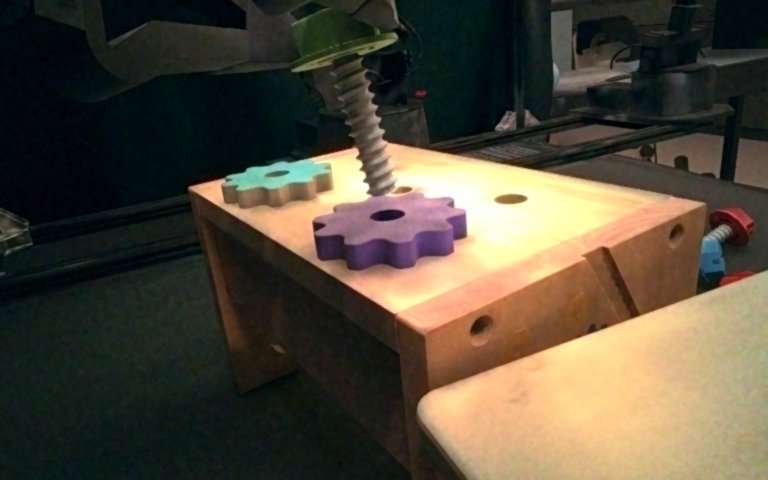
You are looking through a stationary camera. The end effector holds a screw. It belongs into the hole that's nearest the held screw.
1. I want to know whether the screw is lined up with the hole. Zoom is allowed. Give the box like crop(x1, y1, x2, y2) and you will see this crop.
crop(290, 60, 500, 270)
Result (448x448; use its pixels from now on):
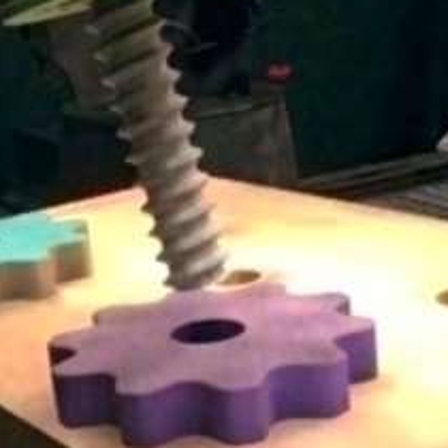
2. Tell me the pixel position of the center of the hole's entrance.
x=207, y=330
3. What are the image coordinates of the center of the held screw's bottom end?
x=199, y=284
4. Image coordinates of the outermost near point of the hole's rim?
x=209, y=342
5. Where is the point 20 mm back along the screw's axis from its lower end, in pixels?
x=163, y=160
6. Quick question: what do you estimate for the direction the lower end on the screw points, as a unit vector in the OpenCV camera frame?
[0.28, 0.93, 0.24]
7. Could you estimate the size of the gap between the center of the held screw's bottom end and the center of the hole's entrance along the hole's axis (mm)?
8
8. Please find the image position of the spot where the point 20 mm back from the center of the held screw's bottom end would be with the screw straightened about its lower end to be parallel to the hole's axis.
x=185, y=158
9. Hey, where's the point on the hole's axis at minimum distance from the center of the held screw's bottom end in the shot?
x=202, y=283
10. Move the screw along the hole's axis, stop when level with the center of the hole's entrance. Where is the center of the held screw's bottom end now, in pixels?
x=204, y=331
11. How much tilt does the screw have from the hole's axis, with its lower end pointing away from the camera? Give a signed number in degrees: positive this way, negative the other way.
-7
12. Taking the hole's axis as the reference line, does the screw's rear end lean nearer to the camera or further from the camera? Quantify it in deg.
7 degrees further
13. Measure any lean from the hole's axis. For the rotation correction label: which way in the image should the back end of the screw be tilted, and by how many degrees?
Right, 10°
